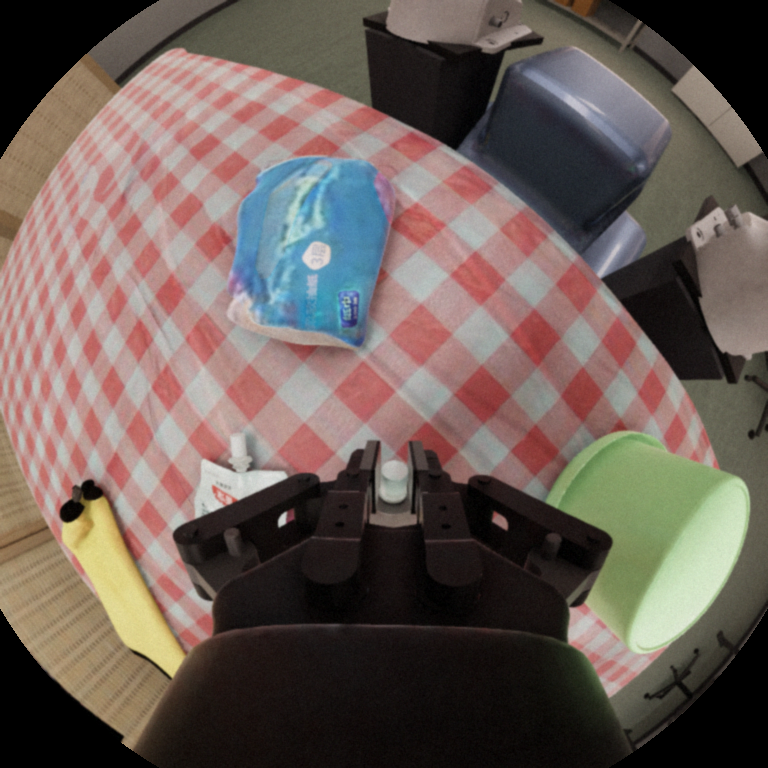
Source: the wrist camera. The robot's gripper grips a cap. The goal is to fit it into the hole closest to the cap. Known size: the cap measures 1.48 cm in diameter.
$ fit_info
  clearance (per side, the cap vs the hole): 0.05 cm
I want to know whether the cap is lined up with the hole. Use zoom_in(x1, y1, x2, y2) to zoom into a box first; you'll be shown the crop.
zoom_in(350, 430, 450, 530)
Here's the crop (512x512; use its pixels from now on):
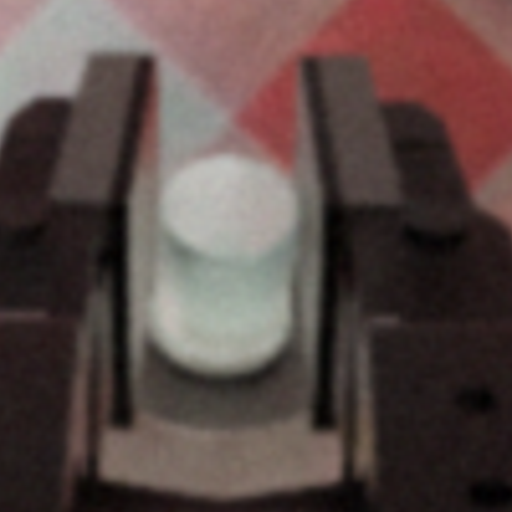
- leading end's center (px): (220, 320)
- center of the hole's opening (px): (222, 331)
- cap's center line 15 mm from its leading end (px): (227, 229)
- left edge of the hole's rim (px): (147, 328)
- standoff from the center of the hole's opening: 1.0 mm
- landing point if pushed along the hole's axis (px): (219, 327)
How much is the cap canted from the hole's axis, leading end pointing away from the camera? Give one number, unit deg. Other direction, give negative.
7
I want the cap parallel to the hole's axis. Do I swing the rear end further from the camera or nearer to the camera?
further
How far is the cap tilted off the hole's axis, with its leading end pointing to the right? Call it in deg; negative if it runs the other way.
-1
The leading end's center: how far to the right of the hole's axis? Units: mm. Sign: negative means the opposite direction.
-0.3
